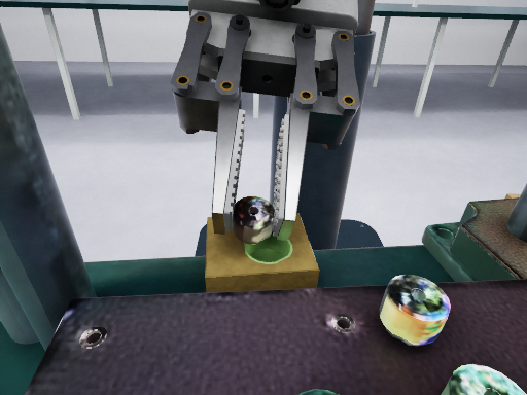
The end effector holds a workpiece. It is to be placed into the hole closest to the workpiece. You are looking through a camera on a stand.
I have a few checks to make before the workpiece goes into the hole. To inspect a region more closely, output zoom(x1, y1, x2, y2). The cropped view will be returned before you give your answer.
zoom(190, 170, 310, 290)
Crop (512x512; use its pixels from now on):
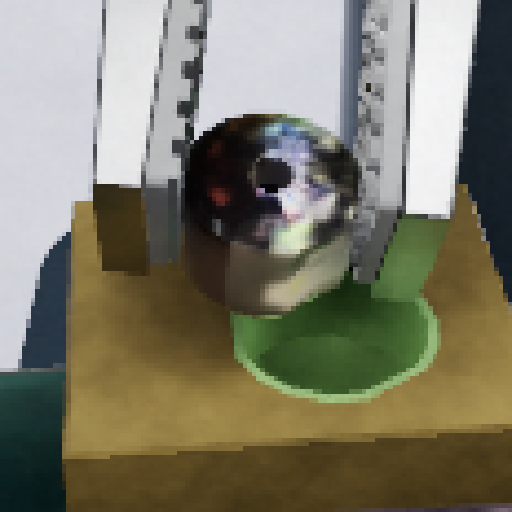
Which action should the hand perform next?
Swing the workpiece's top 4 deg left and 16 deg farther from the camera, pivoting on its bottom. Shift the workpiece 8 mm right and 5 mm closer to the camera. Then push it straight in.
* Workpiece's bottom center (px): (260, 268)
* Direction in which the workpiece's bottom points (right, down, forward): [-0.10, 0.66, 0.74]
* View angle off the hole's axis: 49 deg
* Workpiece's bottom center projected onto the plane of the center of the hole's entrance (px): (260, 296)
